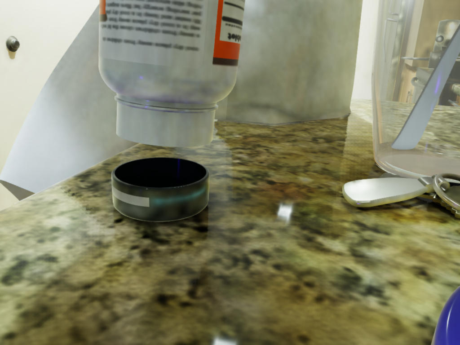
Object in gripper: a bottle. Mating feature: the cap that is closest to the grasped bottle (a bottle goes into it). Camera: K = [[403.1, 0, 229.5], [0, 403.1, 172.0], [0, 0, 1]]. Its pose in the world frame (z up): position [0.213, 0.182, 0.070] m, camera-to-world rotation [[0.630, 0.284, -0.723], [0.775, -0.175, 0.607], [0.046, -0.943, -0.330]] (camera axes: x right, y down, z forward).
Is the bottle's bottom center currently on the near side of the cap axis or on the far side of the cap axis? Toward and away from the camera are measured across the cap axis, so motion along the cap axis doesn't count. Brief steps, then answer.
Bottom at [165, 135], cap at [161, 171]
Gap along the axis ≈ 16.3 mm
Pushed straight in, it lands at [165, 174]
Its miss has a component of 3.9 px to the near side
Scale that way ≈ 0.82 px/mm
Offset = 3.9 / 0.82 = 4.8 mm
Answer: Near side
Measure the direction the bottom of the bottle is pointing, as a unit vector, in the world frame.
[0.00, -0.08, -1.00]
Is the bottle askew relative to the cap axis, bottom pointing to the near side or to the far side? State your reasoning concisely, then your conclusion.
If it were straight, the bottle would be seen about 76° from end-on
It's seen about 78° from end-on
Its top leans 78 - 76 = 2° to the far side, so its bottom points to the near side
Answer: Near side
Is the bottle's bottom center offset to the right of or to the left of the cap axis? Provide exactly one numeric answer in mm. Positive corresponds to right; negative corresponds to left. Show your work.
Bottom at [165, 135], cap at [161, 171]
Gap along the axis ≈ 16.3 mm
Pushed straight in, it lands at [165, 174]
Its miss has a component of 4.2 px right
Scale that way ≈ 2.48 px/mm
Offset = 4.2 / 2.48 = 1.7 mm
Answer: 1.7
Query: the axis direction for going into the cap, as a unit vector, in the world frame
[0.00, 0.00, -1.00]
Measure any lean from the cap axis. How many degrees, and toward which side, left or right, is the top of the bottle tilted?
4 degrees, right
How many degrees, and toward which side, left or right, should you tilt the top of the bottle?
4 degrees, left
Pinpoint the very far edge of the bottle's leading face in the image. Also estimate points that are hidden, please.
[164, 126]
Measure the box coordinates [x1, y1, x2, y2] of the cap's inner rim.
[114, 157, 206, 187]
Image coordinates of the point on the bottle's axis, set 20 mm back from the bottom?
[168, 83]
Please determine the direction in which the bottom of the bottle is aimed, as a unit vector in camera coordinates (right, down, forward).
[-0.11, 0.95, 0.28]
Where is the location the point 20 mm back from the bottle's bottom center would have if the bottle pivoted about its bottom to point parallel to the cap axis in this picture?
[164, 83]
